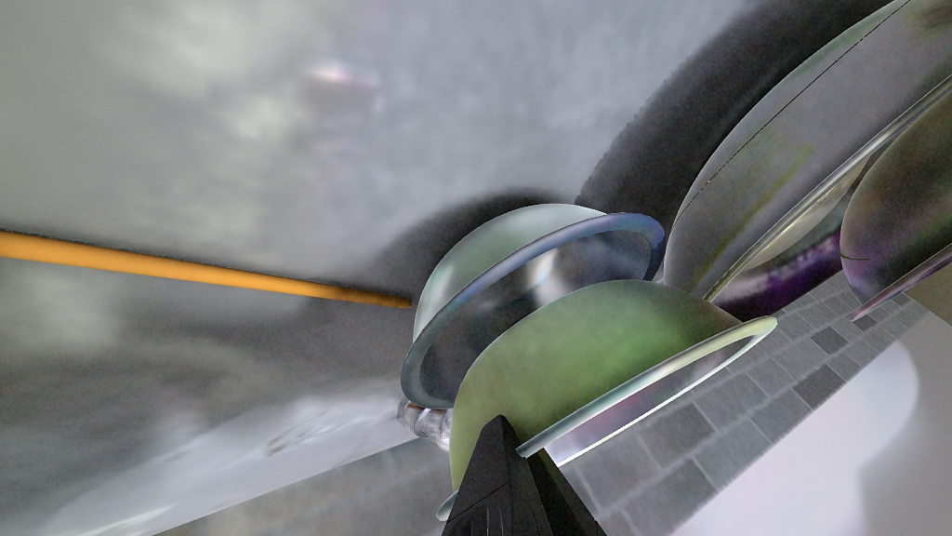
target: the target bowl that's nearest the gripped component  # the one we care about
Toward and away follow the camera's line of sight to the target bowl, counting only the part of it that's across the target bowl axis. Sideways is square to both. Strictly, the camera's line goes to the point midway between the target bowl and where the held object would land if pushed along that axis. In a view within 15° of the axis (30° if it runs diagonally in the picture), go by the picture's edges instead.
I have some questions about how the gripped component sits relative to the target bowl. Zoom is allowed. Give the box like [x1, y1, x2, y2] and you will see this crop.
[230, 0, 750, 520]
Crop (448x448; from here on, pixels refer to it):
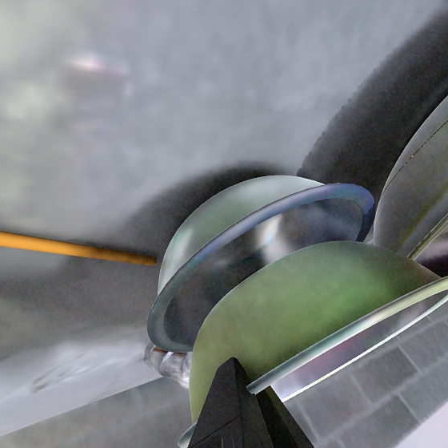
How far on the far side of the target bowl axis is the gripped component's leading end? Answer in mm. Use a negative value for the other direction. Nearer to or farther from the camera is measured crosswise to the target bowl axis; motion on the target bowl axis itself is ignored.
-12.3
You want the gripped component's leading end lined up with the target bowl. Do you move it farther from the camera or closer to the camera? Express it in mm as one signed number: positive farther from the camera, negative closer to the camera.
12.3
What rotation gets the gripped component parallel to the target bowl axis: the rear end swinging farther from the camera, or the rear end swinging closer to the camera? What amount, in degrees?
1° closer
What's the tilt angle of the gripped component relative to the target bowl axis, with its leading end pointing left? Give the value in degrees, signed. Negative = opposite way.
-2
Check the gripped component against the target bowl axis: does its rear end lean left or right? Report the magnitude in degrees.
2° left
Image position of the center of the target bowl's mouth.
(268, 284)
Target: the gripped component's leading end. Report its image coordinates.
(276, 293)
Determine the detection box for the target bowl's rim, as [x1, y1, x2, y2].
[162, 198, 365, 346]
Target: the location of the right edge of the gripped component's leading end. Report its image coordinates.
(347, 249)
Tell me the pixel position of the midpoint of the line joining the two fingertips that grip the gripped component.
(240, 367)
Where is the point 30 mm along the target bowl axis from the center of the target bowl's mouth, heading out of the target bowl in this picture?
(294, 322)
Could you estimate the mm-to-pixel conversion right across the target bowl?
1.5
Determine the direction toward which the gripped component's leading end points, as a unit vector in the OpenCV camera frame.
[-0.43, -0.74, 0.52]
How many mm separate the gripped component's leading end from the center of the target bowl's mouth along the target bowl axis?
12.2 mm
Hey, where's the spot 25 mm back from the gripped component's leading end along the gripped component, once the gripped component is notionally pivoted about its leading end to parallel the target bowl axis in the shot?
(299, 328)
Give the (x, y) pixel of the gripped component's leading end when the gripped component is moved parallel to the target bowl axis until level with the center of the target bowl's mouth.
(265, 278)
